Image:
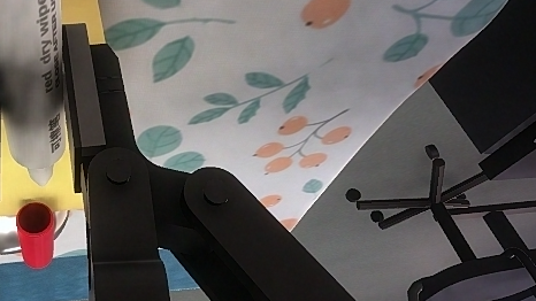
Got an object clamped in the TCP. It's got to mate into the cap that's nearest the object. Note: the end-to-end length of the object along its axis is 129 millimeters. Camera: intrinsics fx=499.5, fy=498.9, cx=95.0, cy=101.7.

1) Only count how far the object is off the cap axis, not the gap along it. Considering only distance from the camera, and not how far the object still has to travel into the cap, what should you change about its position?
Move it farther from the camera
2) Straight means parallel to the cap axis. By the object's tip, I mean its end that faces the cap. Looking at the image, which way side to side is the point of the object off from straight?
Right
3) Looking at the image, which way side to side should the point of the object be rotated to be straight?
Left
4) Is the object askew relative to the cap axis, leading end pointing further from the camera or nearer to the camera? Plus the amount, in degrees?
Further, 3°
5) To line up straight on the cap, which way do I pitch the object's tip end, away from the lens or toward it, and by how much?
Toward the lens, 3°
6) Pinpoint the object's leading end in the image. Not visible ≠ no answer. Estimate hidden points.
[42, 183]
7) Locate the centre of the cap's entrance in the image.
[34, 218]
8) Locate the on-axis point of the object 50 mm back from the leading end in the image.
[32, 98]
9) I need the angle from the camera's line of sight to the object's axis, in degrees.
27°
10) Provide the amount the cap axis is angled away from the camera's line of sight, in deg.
26°
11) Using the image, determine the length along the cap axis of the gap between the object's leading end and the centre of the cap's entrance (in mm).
34 mm
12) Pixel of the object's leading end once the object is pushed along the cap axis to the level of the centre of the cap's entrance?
[45, 225]
